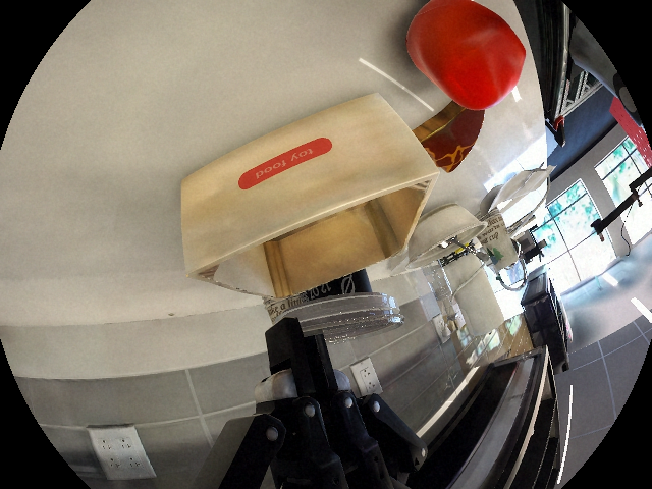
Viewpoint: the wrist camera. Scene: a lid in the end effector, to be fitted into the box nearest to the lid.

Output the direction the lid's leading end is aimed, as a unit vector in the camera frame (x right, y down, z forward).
[-0.15, -0.86, 0.48]
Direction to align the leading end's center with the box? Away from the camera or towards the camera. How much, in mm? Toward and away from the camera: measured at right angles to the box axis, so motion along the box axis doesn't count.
Unclear from this view: probably between 4.0 mm away and 14.0 mm away. I'd look again from closer, or from another side.
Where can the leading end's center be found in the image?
[336, 310]
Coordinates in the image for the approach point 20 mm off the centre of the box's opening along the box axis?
[339, 287]
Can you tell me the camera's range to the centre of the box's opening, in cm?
16.0 cm
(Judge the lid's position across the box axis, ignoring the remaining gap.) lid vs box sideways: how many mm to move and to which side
7.0 mm, right
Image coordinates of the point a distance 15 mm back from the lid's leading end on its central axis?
[339, 333]
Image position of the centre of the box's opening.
[329, 260]
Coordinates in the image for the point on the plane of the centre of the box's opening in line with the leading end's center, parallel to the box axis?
[318, 261]
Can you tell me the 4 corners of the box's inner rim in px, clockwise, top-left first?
[195, 272], [430, 176], [400, 252], [280, 299]
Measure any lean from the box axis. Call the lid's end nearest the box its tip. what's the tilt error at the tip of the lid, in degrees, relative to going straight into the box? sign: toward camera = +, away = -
-8°
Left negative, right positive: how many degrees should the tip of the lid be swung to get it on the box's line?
-10°
